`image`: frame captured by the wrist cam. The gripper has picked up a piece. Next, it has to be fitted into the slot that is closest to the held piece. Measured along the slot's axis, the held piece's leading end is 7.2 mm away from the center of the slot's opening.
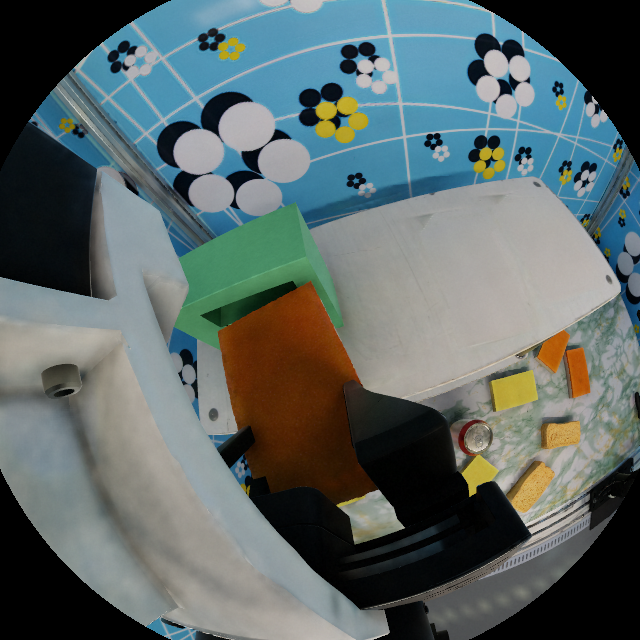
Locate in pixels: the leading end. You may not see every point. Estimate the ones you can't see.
[268, 314]
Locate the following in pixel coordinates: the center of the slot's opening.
[250, 307]
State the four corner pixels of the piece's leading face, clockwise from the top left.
[217, 331], [310, 280], [320, 297], [235, 342]
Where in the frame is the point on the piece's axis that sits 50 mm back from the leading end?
[293, 387]
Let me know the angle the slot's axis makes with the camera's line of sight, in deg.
58 degrees
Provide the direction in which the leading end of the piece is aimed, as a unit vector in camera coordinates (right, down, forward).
[-0.36, -0.80, 0.49]
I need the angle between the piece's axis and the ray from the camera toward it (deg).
55 degrees
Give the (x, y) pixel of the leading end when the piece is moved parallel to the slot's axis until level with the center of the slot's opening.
[267, 304]
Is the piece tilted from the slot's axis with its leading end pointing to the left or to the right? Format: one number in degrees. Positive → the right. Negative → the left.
-10
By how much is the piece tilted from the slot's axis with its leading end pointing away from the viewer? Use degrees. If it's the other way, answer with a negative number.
6
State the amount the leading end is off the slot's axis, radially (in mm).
11 mm
